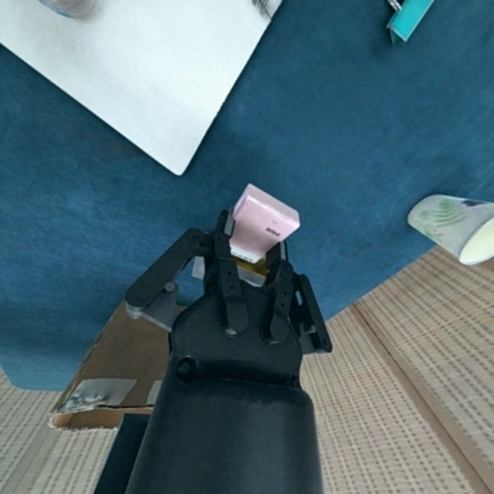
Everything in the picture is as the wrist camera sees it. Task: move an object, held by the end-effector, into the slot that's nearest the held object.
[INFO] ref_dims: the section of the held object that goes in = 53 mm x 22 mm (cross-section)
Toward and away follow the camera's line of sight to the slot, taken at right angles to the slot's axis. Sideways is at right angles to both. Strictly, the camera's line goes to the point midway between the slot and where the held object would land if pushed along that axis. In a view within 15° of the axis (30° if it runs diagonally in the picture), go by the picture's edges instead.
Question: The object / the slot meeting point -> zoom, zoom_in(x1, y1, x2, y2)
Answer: zoom_in(180, 180, 330, 330)
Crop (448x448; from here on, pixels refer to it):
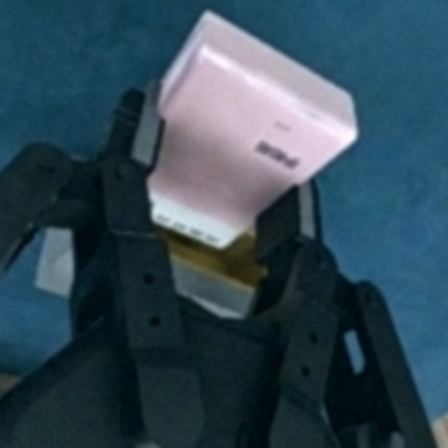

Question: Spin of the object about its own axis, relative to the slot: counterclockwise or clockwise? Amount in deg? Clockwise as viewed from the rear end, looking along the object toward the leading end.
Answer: 2° clockwise

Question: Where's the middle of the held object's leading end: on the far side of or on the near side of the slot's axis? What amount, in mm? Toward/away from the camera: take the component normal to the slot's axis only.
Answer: 10.9 mm to the near side

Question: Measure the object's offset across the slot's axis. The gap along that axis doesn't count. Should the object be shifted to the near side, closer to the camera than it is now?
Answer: No

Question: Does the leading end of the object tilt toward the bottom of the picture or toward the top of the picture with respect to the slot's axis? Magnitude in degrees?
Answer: 6° down
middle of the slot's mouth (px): (212, 243)
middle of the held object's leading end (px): (167, 207)
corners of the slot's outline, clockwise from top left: (159, 192), (265, 242), (263, 292), (149, 243)
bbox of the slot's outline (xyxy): [149, 192, 265, 292]
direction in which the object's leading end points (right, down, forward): [-0.49, 0.52, 0.70]
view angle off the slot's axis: 43°
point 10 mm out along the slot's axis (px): (227, 233)
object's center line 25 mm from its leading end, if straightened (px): (203, 176)
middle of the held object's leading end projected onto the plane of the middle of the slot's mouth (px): (163, 211)
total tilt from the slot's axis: 6°
